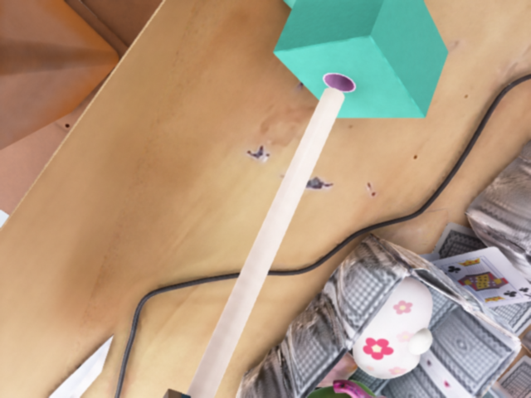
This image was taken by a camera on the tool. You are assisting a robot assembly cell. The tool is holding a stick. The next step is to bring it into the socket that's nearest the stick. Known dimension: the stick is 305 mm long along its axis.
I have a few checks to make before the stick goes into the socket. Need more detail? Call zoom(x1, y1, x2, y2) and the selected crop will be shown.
zoom(280, 40, 400, 160)
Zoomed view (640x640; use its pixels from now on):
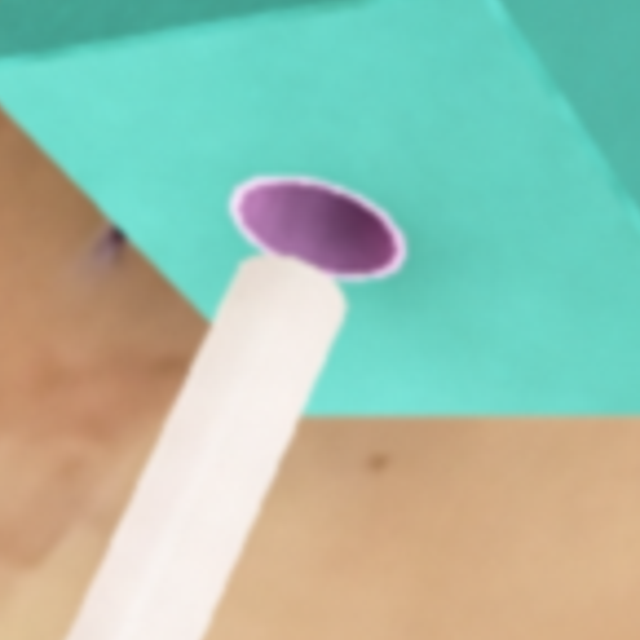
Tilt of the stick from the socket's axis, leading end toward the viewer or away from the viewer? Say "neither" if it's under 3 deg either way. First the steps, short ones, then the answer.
Leading end at (291, 290)
20 mm back along its center line: (215, 471)
If it were straight, that would be at (214, 482)
The difference has a component of 9.0 px toward the viewer
At about 4.21 px/mm, that's 9.0 / 4.21 = 2.1 mm
Its tail end leans asin(2.1 / 20) = 6° that way, so its leading end points away from the viewer
Answer: Away
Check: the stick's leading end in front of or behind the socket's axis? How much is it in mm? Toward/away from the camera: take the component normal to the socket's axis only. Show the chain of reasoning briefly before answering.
Leading end at (291, 290), socket at (317, 229)
Gap along the axis ≈ 6.9 mm
Pushed straight in, it lands at (317, 226)
Its miss has a component of 3.1 px toward the viewer
Scale that way ≈ 5.47 px/mm
Offset = 3.1 / 5.47 = 0.6 mm
Answer: 0.6 mm in front
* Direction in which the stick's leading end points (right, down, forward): [0.39, -0.88, 0.27]
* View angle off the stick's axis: 57 deg
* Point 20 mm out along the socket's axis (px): (241, 417)
